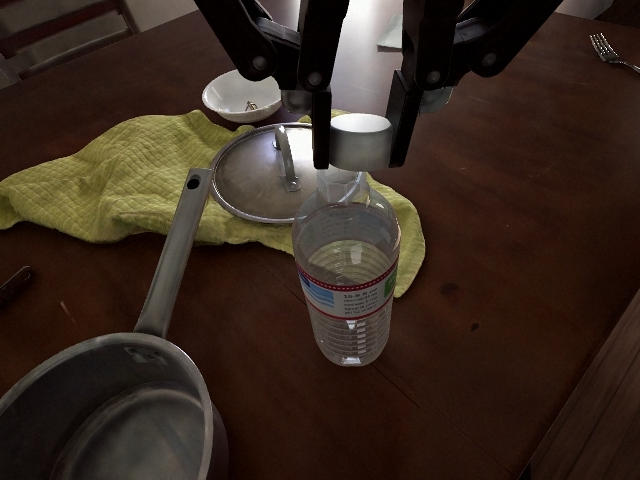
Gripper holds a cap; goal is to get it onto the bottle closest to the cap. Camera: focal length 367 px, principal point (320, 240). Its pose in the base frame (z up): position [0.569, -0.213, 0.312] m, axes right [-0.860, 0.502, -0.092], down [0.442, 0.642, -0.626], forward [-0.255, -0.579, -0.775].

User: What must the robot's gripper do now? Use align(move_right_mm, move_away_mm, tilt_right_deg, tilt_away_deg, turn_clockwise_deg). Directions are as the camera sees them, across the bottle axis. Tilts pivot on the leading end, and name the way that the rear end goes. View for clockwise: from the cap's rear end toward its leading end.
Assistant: align(-8.2, 2.8, -5, -16, 0)

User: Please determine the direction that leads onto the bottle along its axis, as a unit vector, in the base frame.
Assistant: [0.00, 0.00, -1.00]

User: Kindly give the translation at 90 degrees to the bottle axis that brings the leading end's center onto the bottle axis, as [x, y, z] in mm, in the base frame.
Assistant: [5.5, -6.7, 0.0]

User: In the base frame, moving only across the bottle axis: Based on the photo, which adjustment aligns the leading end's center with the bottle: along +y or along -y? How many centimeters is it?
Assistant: -y, 0.7 cm

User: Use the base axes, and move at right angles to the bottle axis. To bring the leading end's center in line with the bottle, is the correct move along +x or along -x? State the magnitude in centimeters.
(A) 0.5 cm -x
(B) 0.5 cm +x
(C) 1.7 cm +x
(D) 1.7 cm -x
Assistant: B
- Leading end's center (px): (358, 158)
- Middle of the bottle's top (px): (341, 169)
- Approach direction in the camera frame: [0.09, 0.63, 0.77]
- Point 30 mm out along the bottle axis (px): (337, 114)
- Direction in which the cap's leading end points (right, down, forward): [0.00, 0.82, 0.57]
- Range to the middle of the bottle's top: 18.2 cm
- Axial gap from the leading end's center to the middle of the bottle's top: 0.8 cm
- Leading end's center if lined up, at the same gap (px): (340, 155)
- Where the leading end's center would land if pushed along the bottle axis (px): (358, 172)
